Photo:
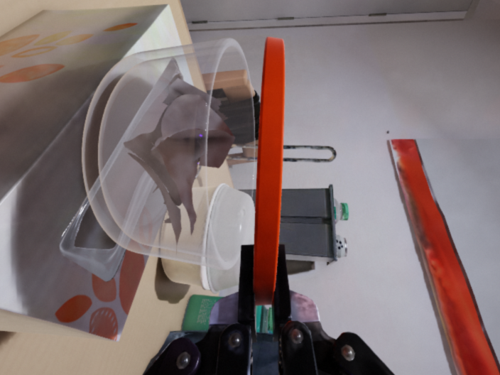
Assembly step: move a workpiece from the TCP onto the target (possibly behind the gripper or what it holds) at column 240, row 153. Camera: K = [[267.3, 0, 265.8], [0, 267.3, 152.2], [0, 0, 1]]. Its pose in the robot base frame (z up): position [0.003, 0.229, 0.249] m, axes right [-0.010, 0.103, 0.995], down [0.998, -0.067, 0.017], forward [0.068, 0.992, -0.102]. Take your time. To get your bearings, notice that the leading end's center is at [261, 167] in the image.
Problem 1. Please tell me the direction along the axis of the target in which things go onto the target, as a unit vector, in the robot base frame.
[0.00, 0.00, -1.00]
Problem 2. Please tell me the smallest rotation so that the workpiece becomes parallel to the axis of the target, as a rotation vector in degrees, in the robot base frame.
[5, -2, 0]
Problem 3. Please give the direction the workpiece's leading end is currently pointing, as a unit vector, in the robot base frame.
[-0.03, -0.09, -1.00]
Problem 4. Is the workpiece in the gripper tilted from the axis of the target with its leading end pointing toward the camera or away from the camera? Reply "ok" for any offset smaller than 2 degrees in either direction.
toward
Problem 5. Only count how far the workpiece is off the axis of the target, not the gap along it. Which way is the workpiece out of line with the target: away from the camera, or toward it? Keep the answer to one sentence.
It is out of line toward the camera.
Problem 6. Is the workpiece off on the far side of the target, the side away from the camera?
No
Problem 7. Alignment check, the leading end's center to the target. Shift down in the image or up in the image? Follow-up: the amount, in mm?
up, 8.9 mm
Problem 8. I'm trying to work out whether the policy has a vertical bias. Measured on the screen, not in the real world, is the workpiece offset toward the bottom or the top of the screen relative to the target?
Bottom
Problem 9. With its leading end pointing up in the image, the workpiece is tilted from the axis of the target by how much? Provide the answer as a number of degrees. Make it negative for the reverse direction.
+1
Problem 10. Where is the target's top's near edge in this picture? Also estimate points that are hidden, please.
[204, 149]
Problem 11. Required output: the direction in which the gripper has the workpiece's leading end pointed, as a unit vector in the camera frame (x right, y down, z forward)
[-1.00, -0.04, 0.01]
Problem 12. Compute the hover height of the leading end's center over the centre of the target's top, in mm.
16.9 mm
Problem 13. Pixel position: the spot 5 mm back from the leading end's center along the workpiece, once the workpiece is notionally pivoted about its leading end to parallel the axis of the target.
[269, 167]
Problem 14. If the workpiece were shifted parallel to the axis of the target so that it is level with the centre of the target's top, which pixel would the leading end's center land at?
[236, 166]
